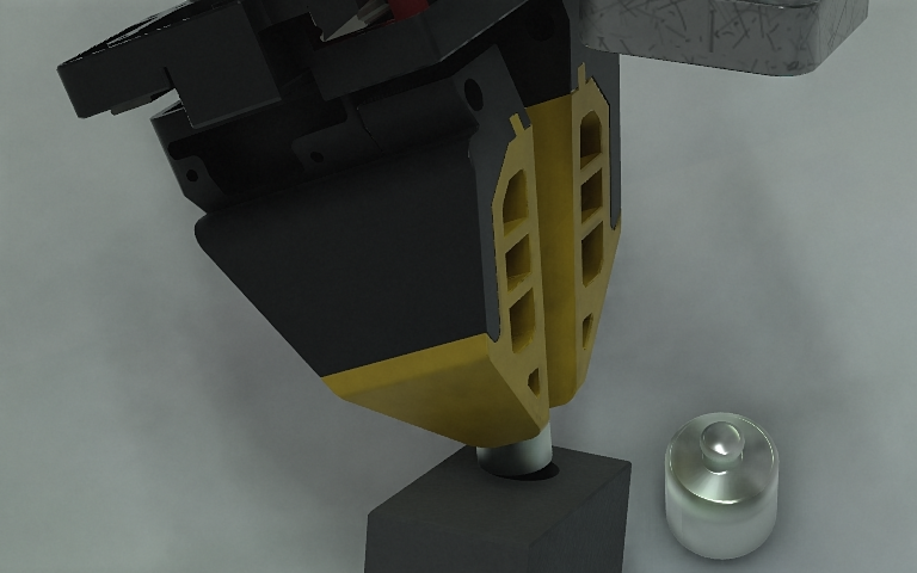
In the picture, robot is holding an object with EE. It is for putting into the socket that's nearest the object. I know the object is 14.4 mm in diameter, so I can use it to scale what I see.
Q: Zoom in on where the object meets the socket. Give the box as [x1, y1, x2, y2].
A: [430, 380, 590, 540]
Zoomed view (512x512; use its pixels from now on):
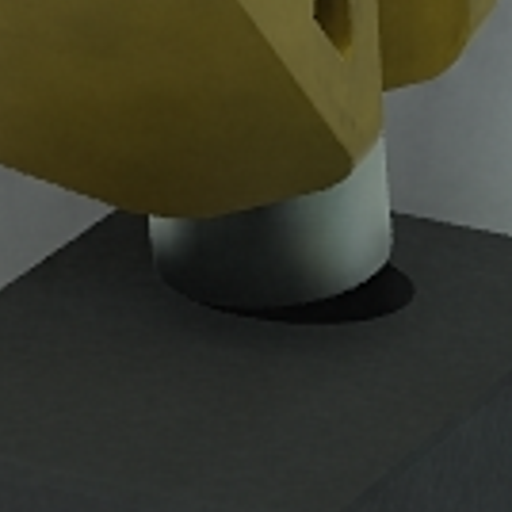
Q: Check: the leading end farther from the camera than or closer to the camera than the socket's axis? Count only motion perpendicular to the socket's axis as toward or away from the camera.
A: Closer
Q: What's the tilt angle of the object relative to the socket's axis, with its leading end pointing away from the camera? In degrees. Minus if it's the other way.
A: +5
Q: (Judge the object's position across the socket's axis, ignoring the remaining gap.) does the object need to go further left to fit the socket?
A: no
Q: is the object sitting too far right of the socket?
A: no
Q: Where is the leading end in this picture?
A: (273, 262)
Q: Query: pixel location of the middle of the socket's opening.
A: (290, 281)
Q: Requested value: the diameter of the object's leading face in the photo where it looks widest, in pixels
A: 238 px
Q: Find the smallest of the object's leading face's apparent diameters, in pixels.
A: 96 px
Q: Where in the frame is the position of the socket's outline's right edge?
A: (415, 291)
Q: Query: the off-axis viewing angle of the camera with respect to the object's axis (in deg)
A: 66 degrees
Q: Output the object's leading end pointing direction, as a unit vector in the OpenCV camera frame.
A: [0.09, 0.94, 0.34]
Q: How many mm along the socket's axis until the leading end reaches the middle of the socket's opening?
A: 2.0 mm
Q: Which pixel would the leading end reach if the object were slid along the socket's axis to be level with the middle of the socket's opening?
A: (271, 294)
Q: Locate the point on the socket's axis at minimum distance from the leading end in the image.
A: (293, 249)
